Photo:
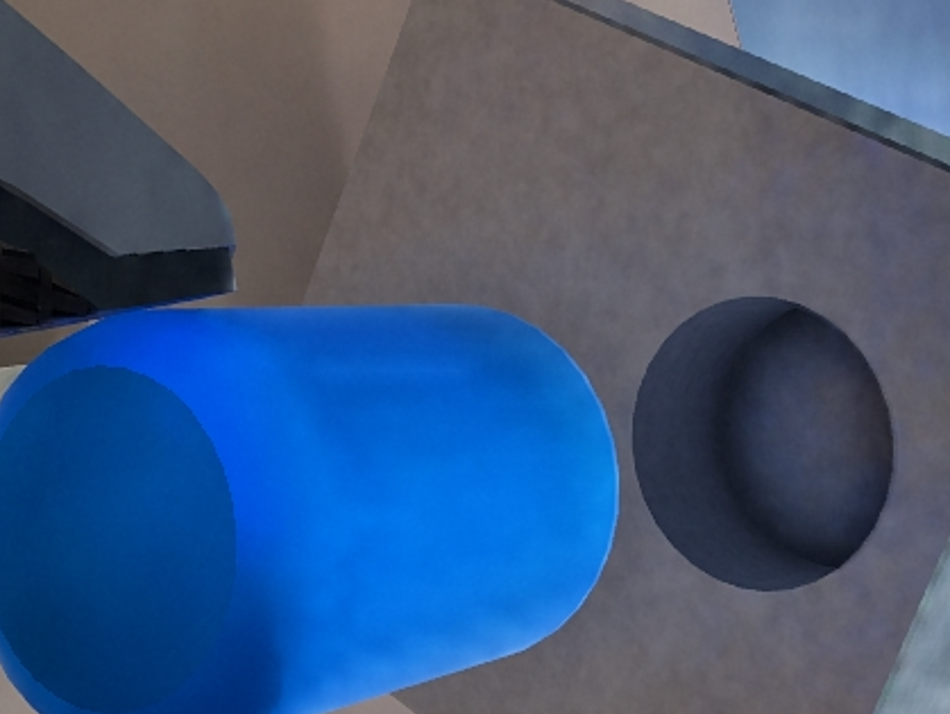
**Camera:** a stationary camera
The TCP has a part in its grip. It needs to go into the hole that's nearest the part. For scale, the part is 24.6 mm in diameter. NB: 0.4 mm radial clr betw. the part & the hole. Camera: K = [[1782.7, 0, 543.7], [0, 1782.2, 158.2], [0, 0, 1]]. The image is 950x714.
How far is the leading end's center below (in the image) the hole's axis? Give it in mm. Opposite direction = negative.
0.2

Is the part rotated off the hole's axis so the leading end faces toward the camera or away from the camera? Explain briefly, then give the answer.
If it were straight, the part would be seen about 37° from end-on
It's seen about 33° from end-on
Its back end leans 37 - 33 = 4° toward the camera, so its leading end points away from the camera
Answer: Away

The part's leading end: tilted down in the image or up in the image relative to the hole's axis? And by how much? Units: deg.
Up, 1 degree

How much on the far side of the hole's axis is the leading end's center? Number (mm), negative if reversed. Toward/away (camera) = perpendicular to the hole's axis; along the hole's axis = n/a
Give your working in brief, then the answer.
Leading end at (464, 479), hole at (756, 442)
Gap along the axis ≈ 37.9 mm
Pushed straight in, it lands at (722, 449)
Its miss has a component of 35.0 px away from the camera
Scale that way ≈ 10.12 px/mm
Offset = 35.0 / 10.12 = 3.5 mm
Answer: 3.5
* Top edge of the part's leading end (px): (444, 305)
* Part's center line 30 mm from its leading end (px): (178, 525)
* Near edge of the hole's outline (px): (892, 426)
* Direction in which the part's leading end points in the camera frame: [0.49, 0.07, 0.87]
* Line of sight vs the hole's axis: 28 degrees
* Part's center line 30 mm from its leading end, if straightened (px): (147, 517)
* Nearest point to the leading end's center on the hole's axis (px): (503, 471)
